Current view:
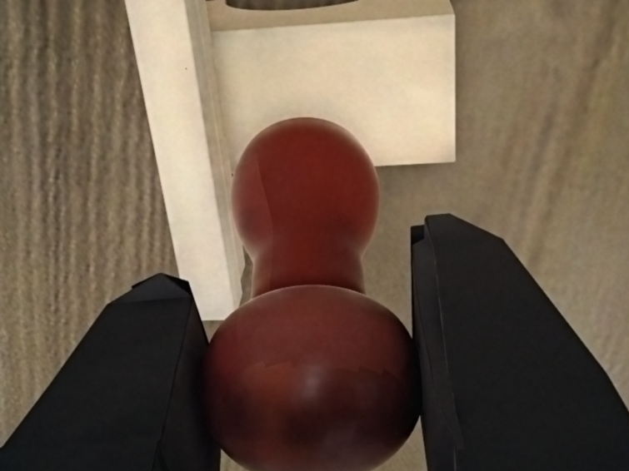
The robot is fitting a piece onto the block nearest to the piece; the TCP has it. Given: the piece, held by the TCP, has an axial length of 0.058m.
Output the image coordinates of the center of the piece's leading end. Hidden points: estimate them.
(304, 172)

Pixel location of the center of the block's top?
(339, 99)

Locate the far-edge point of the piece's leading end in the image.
(294, 224)

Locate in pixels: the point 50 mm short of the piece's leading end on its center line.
(312, 401)

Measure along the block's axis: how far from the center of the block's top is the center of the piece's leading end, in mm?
23.0 mm

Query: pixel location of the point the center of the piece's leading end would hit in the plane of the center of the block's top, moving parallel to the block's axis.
(314, 124)

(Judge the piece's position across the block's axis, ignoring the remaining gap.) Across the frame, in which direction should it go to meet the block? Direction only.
right

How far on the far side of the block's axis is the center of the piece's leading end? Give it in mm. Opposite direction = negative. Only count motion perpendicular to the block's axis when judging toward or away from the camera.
6.1

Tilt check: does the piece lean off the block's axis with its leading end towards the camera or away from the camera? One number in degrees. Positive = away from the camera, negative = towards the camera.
-8

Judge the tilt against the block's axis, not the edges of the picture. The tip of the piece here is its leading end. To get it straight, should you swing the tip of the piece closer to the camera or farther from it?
farther

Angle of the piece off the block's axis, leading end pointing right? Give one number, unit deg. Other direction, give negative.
-7

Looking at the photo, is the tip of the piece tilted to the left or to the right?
To the left.
